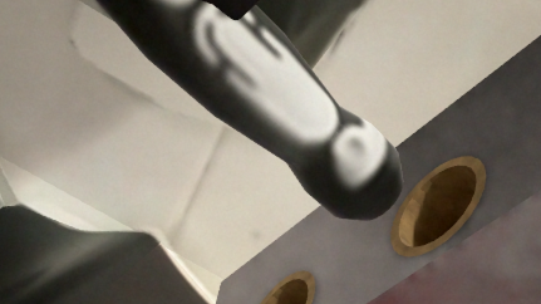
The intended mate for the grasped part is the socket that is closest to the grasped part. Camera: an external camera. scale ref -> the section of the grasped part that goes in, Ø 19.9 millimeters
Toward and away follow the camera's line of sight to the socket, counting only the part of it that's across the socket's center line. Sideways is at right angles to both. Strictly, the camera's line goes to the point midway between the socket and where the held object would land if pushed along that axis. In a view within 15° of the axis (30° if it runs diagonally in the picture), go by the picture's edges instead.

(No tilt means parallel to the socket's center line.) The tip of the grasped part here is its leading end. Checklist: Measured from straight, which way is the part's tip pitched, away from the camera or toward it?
The tip is pitched 9° away from the camera.
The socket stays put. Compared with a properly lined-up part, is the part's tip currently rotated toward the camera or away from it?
The tip is rotated 9° away from the camera.
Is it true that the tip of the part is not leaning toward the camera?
Yes
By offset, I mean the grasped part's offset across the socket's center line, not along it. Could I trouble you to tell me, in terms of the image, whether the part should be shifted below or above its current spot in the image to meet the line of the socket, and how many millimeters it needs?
Above, 6.6 mm
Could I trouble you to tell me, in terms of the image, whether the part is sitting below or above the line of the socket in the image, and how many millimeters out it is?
Below, 6.6 mm
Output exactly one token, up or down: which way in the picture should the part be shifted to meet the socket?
up
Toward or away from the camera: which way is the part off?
Away from the camera
